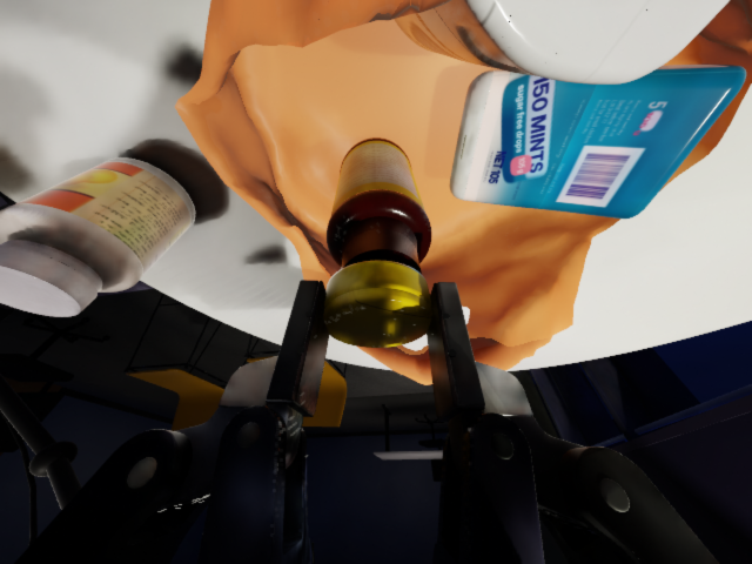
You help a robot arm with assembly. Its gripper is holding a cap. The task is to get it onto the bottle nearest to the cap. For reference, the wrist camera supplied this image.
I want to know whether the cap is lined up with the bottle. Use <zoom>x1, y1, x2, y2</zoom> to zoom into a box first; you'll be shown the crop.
<zoom>290, 240, 460, 410</zoom>
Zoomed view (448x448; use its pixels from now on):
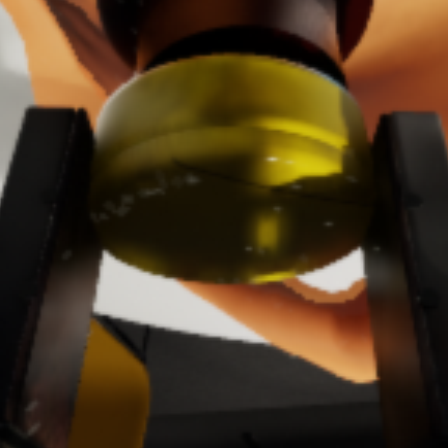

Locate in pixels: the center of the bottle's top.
(240, 109)

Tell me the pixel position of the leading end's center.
(230, 142)

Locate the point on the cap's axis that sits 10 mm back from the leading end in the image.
(231, 201)

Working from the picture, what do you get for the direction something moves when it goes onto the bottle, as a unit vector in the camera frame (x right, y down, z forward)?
[-0.02, -0.73, 0.69]

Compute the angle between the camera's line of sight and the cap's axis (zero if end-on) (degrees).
56 deg

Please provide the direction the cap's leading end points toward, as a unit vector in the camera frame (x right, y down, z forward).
[-0.01, -0.80, 0.60]

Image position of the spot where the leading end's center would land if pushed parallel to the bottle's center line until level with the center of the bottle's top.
(229, 121)

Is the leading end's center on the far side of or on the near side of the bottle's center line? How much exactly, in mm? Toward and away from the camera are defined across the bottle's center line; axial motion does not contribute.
far side, 2.6 mm

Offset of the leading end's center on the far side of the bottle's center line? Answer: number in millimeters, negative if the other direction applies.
2.6

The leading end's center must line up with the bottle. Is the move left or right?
right

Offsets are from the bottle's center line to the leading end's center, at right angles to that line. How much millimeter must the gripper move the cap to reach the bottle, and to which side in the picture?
1.7 mm to the right

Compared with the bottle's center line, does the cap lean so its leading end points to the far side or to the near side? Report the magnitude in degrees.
near side, 7 deg

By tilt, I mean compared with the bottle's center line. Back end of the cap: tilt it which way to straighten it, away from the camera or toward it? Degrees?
Toward the camera, 7°

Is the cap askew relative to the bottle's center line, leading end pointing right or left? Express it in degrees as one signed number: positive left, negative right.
-1

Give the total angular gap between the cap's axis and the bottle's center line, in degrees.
7 deg
